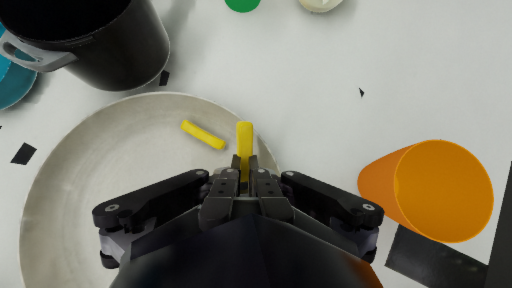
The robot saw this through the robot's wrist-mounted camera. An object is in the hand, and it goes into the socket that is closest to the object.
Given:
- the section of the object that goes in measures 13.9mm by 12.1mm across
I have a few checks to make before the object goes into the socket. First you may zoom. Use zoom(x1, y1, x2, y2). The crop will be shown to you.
zoom(200, 110, 300, 210)
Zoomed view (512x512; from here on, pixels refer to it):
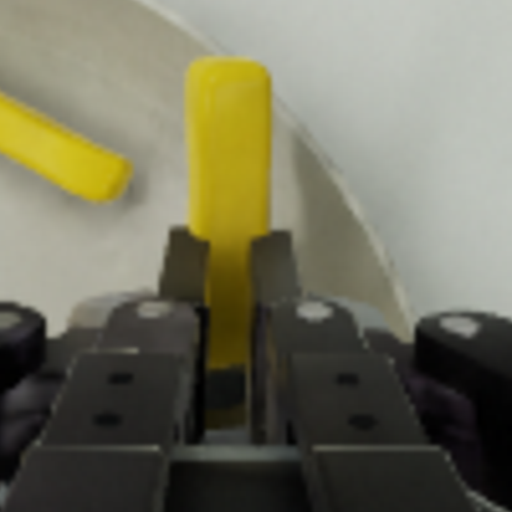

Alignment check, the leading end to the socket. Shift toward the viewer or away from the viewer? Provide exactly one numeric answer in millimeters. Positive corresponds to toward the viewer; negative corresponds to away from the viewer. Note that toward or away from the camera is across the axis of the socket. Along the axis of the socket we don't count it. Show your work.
Leading end at (221, 358), socket at (204, 390)
Gap along the axis ≈ 1.6 mm
Pushed straight in, it lands at (222, 366)
Its miss has a component of 21.8 px away from the viewer
Scale that way ≈ 2.8 px/mm
Offset = 21.8 / 2.8 = 7.8 mm
Answer: 7.8

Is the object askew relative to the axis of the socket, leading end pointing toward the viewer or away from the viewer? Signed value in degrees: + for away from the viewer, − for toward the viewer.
0

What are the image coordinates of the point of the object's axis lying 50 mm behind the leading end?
(229, 82)

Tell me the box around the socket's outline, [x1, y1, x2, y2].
[159, 370, 247, 412]

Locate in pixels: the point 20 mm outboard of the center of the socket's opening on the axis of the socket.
(194, 282)

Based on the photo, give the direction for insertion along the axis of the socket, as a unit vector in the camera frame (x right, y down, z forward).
[0.06, 0.95, 0.30]

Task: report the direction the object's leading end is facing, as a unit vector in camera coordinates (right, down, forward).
[-0.05, 0.96, 0.28]

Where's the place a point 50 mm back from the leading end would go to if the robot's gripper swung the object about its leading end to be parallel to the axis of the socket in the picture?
(197, 83)
